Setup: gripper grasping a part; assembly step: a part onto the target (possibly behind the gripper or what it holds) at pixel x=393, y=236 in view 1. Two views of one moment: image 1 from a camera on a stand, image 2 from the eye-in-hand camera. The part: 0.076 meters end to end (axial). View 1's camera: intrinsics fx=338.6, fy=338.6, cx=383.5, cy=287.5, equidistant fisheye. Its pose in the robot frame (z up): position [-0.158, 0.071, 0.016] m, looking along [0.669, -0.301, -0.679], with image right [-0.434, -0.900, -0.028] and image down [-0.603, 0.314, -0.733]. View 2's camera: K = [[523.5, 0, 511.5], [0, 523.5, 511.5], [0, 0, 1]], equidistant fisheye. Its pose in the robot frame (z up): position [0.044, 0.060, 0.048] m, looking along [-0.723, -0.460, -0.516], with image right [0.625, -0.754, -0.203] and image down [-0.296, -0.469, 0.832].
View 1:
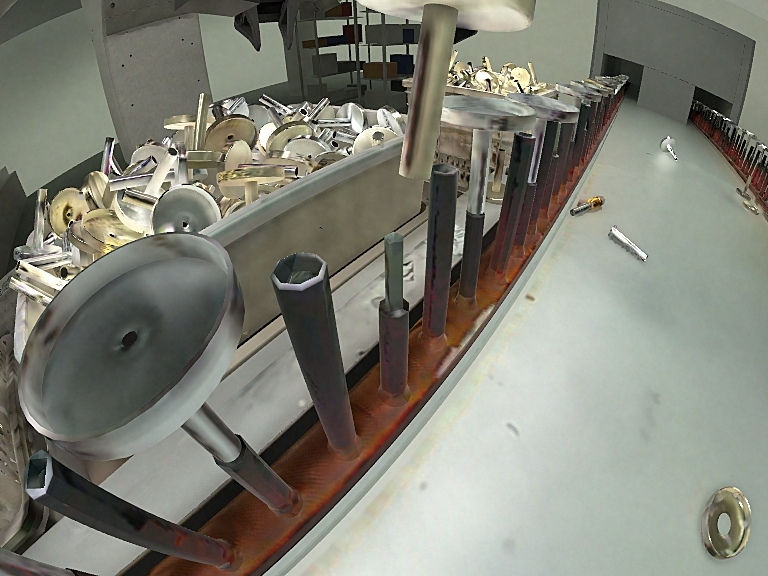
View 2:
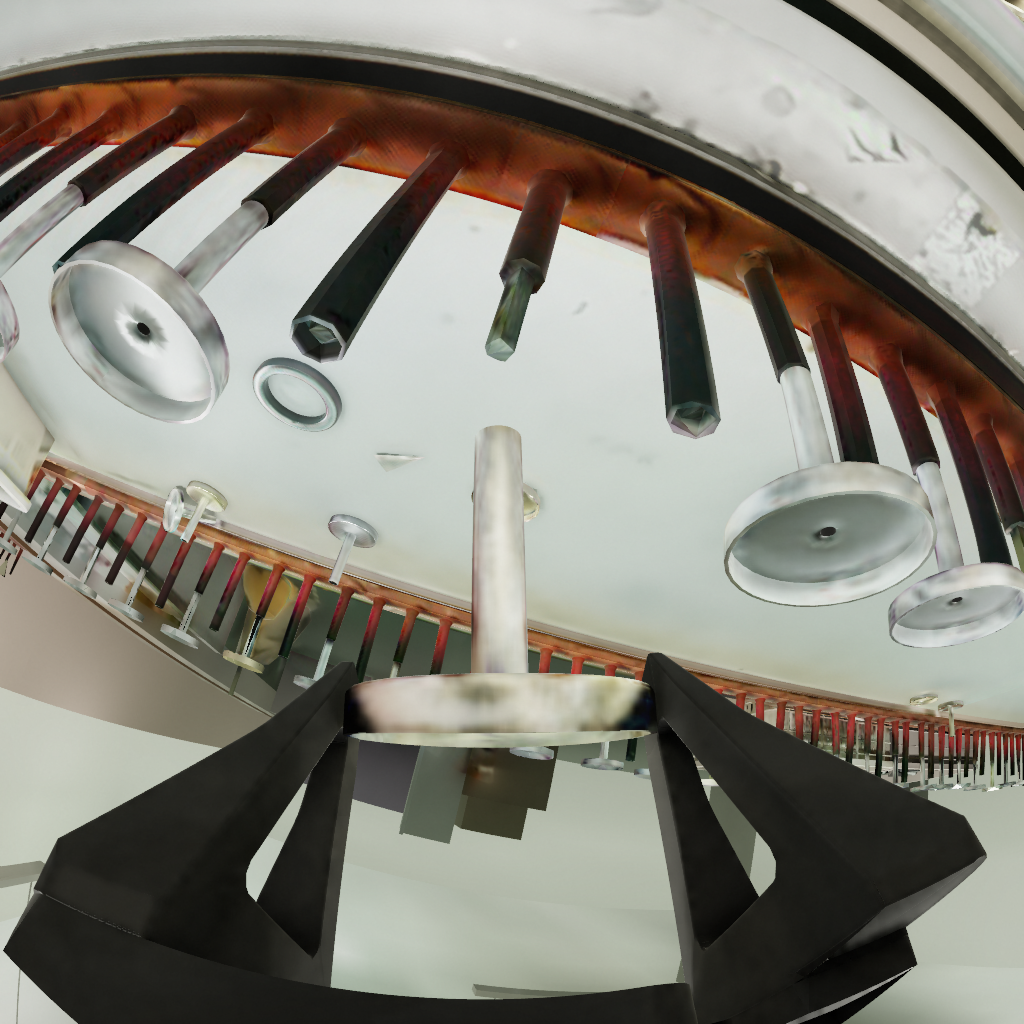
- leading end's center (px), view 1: [414, 175]
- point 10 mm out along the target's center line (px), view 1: [393, 216]
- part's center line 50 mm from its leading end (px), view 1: [434, 48]
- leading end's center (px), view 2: [498, 439]
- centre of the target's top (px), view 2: [498, 351]
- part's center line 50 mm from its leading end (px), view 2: [499, 624]
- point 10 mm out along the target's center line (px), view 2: [490, 374]
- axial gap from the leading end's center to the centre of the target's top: 27.3 mm
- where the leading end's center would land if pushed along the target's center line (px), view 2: [518, 370]
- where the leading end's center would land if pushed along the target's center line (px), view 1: [413, 233]
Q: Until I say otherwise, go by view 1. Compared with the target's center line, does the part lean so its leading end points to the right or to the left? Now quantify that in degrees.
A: left, 8 deg
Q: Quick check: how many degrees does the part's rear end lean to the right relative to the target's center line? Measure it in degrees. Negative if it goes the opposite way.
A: +8
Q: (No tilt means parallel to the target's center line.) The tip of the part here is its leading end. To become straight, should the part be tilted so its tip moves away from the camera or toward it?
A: It should be tilted so its tip moves away from the camera.
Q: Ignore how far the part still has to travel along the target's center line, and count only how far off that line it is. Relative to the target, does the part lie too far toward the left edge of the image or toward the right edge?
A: It lies too far toward the right edge.
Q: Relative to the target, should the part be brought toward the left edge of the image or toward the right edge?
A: It should be brought toward the left edge.
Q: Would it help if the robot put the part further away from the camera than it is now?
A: No
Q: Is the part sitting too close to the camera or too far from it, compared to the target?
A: Too far
